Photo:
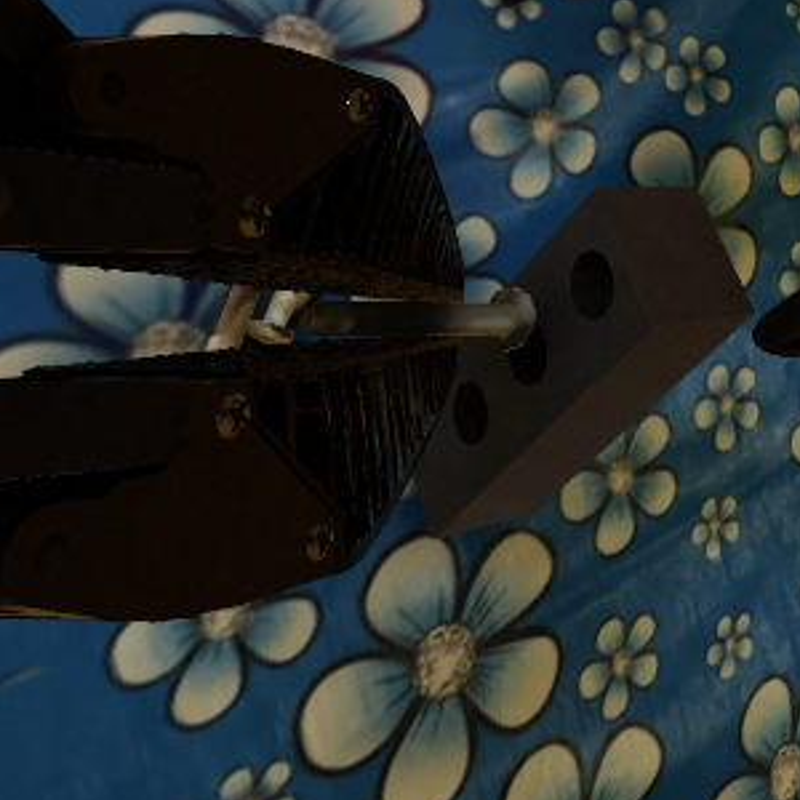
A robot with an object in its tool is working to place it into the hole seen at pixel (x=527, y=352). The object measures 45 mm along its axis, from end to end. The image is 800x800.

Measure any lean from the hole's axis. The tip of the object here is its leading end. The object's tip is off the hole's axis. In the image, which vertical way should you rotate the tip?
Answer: Up
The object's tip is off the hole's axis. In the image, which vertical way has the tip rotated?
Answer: Down
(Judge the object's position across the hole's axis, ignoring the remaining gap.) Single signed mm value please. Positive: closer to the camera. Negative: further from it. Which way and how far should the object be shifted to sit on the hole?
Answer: -8.2
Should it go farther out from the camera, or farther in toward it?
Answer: Farther out from the camera, 8.2 mm.
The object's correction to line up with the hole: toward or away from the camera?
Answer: Away
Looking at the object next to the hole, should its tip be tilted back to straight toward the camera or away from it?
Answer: Its tip should be tilted back toward the camera.
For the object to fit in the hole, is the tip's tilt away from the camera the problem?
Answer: Yes
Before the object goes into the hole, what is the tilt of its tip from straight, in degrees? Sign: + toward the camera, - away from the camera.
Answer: -14.0°
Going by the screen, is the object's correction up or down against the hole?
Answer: The correction is down on the screen.
